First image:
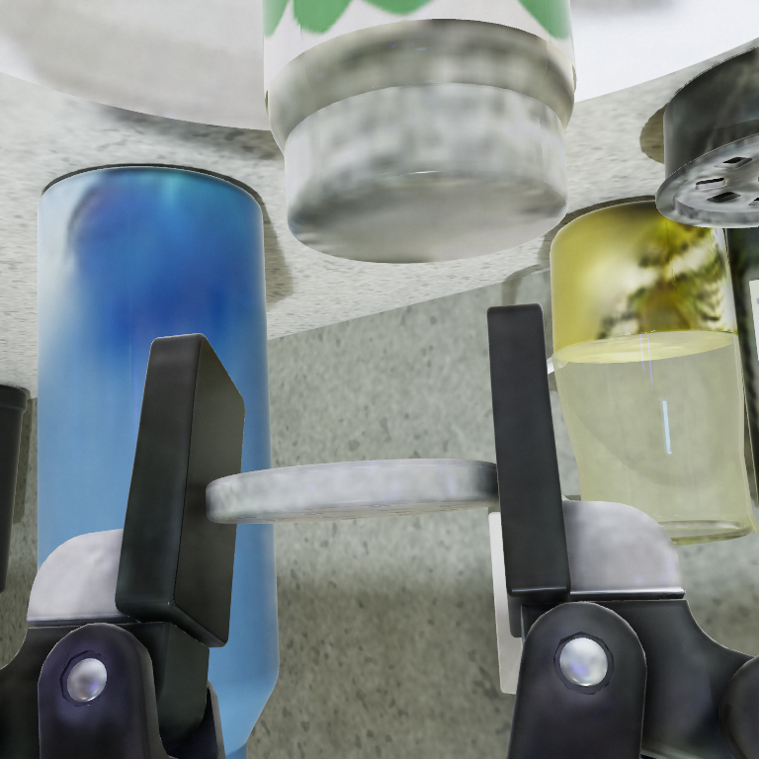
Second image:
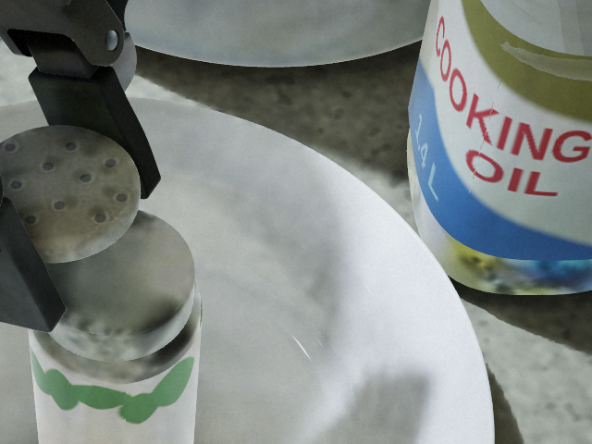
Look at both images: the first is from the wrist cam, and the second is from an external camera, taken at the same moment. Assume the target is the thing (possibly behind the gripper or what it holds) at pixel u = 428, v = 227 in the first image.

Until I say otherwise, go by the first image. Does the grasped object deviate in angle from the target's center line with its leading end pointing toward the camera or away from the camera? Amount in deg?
Away, 3.2°
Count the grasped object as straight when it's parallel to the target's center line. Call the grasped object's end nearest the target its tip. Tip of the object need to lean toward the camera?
Yes
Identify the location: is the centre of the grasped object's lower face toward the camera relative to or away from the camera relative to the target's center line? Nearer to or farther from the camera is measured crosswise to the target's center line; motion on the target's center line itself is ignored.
Toward
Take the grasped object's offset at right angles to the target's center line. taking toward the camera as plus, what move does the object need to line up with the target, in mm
-7.3 mm
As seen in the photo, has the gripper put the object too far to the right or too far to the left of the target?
It has put it too far to the left.
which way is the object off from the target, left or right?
left
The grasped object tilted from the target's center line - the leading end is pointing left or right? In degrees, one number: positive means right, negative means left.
-0.7
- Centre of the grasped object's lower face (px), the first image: (355, 475)
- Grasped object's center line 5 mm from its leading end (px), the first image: (357, 513)
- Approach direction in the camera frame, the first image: [-0.05, -0.99, 0.14]
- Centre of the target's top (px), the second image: (114, 268)
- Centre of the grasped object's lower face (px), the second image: (56, 199)
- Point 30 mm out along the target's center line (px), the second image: (113, 195)
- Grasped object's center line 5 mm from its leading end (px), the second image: (54, 185)
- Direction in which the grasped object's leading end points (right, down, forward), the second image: [-0.04, 0.63, 0.77]
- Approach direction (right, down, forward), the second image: [-0.08, 0.60, 0.80]
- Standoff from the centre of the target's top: 35.8 mm
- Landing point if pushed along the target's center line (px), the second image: (62, 286)
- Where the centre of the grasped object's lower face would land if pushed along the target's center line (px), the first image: (342, 216)
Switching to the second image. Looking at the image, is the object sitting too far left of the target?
Yes
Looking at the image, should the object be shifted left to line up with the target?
No
